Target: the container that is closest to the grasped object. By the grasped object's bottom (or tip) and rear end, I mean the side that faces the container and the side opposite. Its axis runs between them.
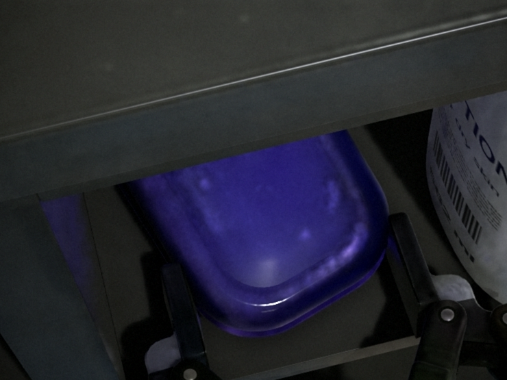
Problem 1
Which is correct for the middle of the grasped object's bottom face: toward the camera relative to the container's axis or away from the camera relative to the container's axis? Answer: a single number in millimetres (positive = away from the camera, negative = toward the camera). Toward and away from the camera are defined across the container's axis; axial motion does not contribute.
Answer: -0.3
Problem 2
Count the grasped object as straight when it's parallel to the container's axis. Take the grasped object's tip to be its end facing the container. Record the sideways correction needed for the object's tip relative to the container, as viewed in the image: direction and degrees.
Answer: Right, 6°
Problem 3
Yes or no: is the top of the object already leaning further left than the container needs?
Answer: no
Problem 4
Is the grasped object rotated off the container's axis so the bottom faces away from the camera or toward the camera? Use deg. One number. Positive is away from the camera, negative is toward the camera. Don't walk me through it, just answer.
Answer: 14
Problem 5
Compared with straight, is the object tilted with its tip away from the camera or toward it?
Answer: It's tilted with its tip away from the camera.
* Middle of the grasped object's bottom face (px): [238, 160]
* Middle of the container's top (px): [237, 173]
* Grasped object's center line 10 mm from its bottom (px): [241, 157]
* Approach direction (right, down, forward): [0.02, 0.29, 0.96]
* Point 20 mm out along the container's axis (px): [236, 154]
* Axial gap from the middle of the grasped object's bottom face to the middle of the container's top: 15.1 mm
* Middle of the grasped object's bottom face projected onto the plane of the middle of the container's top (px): [240, 174]
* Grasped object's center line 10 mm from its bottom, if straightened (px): [237, 150]
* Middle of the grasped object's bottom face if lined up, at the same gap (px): [236, 159]
